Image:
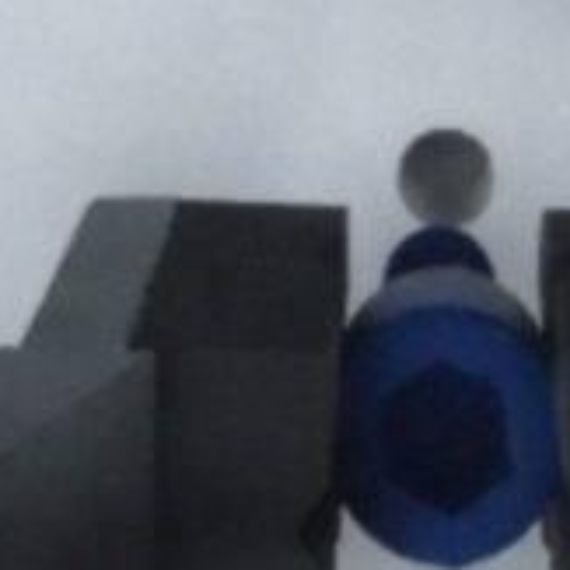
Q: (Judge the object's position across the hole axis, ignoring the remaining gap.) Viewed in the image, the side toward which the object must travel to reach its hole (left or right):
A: Right
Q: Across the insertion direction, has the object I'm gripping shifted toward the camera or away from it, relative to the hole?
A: It has shifted toward the camera.
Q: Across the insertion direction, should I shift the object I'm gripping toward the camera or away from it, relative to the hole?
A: I should shift it away from the camera.
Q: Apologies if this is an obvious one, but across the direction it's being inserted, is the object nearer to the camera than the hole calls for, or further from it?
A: nearer
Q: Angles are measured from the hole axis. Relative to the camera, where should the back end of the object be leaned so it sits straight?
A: Away from the camera
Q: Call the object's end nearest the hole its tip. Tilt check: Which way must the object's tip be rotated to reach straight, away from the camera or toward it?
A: The tip must be rotated 7.1° toward the camera.
